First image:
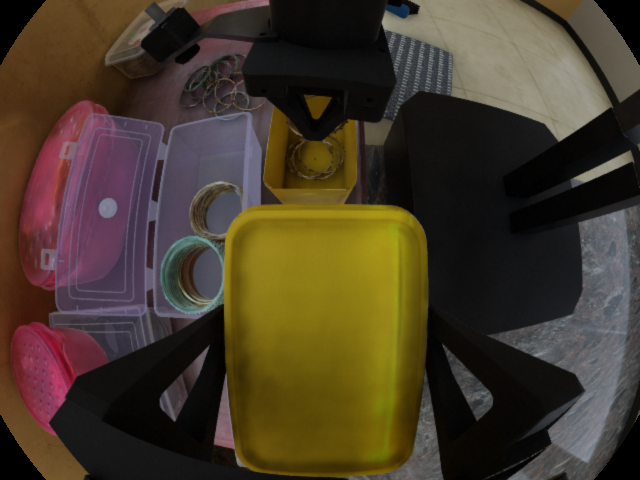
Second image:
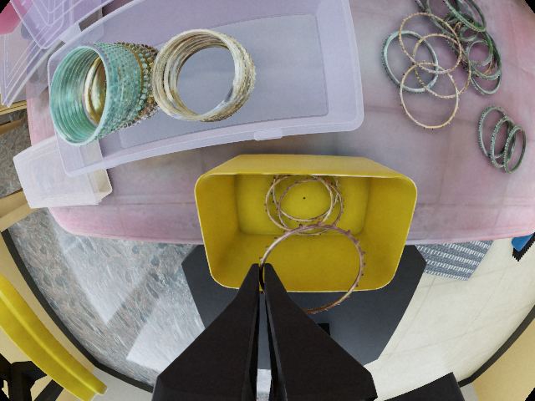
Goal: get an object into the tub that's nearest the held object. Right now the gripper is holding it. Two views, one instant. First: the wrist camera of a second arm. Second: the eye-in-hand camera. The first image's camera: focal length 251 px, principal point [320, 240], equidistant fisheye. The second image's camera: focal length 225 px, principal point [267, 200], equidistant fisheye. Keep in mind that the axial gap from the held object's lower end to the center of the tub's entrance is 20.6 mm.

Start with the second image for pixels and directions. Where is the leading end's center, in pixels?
[312, 272]

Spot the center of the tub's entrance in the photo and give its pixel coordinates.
[307, 241]

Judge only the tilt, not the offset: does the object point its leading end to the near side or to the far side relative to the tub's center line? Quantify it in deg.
far side, 7°

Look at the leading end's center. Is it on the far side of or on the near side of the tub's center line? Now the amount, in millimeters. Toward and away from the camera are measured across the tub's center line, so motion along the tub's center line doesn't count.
far side, 5.9 mm

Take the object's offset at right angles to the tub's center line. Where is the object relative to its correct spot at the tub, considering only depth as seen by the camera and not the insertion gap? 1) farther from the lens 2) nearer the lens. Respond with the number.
1

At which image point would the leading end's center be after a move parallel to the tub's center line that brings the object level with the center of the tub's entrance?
[310, 249]

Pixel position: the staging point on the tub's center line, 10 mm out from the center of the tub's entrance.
[308, 251]

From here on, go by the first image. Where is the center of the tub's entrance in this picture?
[312, 129]

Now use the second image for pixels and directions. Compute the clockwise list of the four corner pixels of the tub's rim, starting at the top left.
[194, 174], [418, 178], [388, 287], [214, 284]

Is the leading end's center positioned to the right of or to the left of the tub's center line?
right

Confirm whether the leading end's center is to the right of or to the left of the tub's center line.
right

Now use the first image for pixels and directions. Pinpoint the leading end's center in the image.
[317, 114]

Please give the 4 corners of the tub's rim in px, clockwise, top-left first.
[277, 84], [352, 84], [355, 190], [263, 188]

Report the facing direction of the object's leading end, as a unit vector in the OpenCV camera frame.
[0.14, 0.27, 0.95]

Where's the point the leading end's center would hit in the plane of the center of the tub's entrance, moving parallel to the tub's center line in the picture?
[318, 127]

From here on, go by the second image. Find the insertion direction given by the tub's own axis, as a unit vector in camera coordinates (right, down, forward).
[0.10, -0.39, 0.91]

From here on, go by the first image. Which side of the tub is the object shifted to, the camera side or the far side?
The far side, 1.8 mm.

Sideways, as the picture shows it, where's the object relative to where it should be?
Too far right
